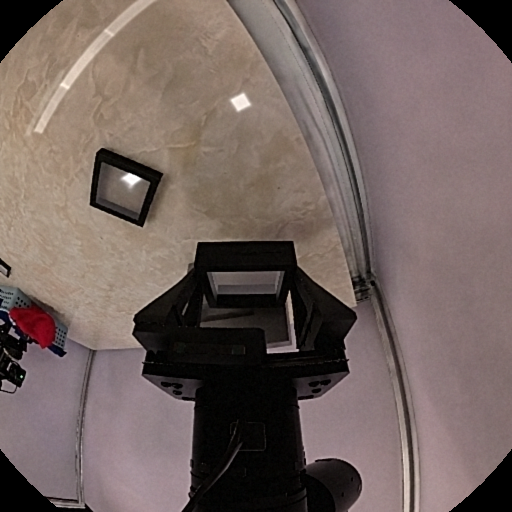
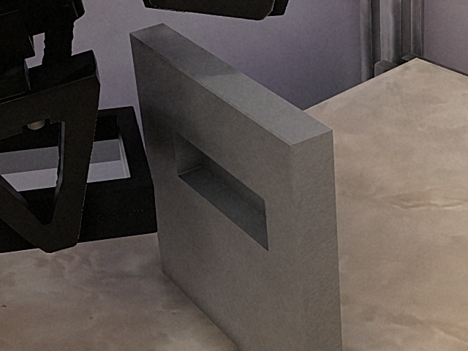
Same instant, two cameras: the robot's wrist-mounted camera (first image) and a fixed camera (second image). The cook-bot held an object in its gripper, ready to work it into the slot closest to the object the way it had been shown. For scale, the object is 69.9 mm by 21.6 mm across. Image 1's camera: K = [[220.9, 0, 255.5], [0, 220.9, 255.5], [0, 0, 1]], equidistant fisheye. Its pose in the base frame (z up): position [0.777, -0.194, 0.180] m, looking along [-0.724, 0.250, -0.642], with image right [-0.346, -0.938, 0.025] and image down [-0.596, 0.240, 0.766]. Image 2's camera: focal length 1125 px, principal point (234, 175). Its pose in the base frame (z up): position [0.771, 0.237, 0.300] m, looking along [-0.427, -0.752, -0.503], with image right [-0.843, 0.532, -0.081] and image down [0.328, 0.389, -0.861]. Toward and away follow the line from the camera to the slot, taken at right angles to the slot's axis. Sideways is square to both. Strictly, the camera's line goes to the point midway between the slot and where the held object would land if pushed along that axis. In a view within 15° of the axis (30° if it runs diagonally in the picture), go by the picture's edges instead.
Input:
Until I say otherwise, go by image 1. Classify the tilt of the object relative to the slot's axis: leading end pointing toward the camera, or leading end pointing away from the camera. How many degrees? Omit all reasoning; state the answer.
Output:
Away, 15 degrees
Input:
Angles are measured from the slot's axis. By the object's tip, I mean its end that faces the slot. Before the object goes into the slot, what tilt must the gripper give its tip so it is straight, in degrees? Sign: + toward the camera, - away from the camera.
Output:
+15°
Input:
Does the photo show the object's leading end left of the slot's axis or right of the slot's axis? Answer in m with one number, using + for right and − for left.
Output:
0.0259
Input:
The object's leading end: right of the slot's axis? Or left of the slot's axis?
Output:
Right
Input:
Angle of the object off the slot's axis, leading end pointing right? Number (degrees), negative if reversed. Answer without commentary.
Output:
-14
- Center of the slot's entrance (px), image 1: (222, 310)
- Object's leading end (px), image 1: (246, 298)
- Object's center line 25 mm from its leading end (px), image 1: (246, 285)
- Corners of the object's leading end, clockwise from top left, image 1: (210, 288), (282, 287), (284, 307), (209, 308)
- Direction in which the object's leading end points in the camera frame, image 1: [-0.02, 0.61, 0.79]
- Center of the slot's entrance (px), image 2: (217, 186)
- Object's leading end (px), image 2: (145, 165)
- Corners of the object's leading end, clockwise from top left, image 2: (133, 105), (154, 184), (158, 233), (137, 149)
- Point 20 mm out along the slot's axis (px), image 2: (172, 203)
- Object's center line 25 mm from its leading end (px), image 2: (83, 173)
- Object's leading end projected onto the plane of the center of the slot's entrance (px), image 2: (177, 154)
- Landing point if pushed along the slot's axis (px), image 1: (251, 305)
